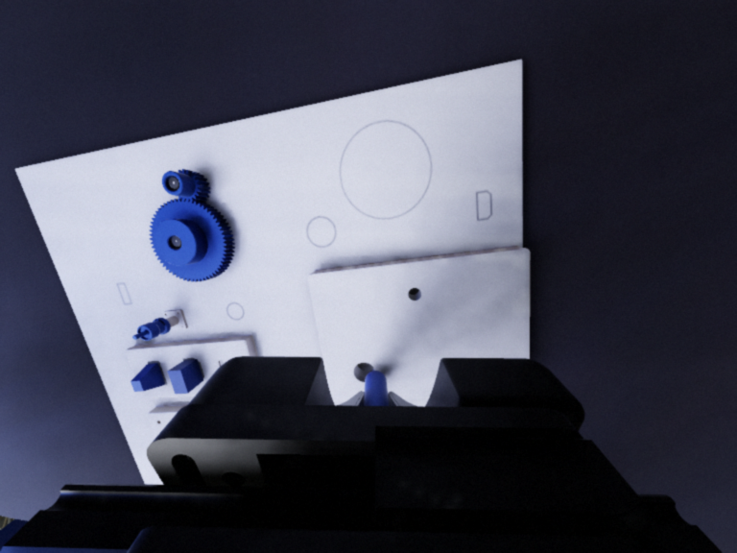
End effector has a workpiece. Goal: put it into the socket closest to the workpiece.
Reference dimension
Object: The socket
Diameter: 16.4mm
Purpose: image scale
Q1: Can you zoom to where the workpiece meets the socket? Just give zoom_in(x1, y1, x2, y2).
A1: zoom_in(320, 350, 420, 450)
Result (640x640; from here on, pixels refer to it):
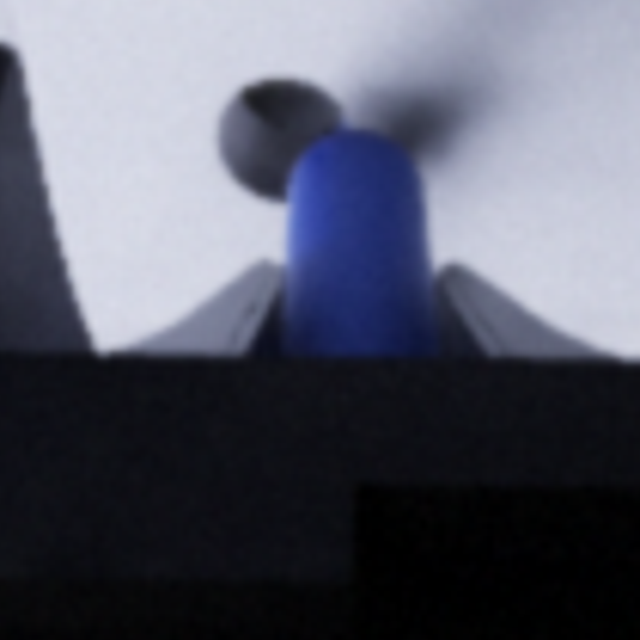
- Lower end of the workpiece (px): x=356, y=193
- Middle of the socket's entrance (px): x=286, y=142
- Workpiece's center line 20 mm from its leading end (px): x=358, y=292
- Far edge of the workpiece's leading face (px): x=347, y=259
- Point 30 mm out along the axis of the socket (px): x=251, y=327
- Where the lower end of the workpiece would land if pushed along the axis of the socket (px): x=360, y=158
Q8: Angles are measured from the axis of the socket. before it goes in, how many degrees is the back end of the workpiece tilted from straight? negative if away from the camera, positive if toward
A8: +10°
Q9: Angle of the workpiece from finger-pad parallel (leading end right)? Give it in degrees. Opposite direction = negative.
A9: 0
